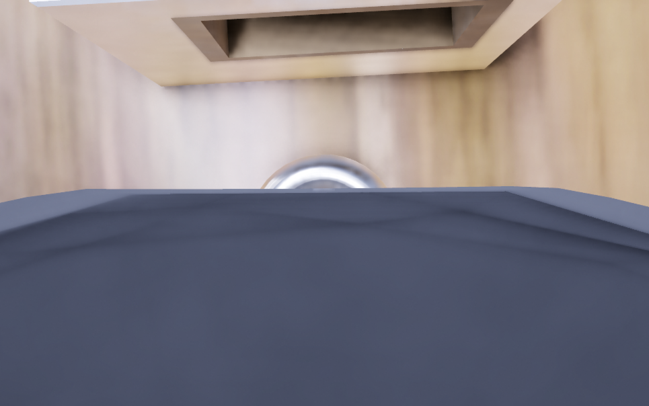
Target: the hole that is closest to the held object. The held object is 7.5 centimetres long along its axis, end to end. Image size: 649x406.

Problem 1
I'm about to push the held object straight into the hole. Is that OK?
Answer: No. Shift the held object 5.3 mm right and 26.1 mm towards the camera. Then guide it straight in.
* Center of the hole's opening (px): (341, 34)
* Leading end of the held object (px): (319, 154)
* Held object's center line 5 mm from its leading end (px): (320, 177)
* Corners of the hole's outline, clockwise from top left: (200, 20), (484, 5), (453, 45), (228, 58)
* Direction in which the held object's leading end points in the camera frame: [-0.05, -1.00, -0.01]
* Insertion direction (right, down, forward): [-0.05, -1.00, -0.02]
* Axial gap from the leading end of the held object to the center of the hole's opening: 18.9 mm
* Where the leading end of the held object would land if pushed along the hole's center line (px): (315, 66)
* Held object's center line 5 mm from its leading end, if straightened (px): (320, 177)
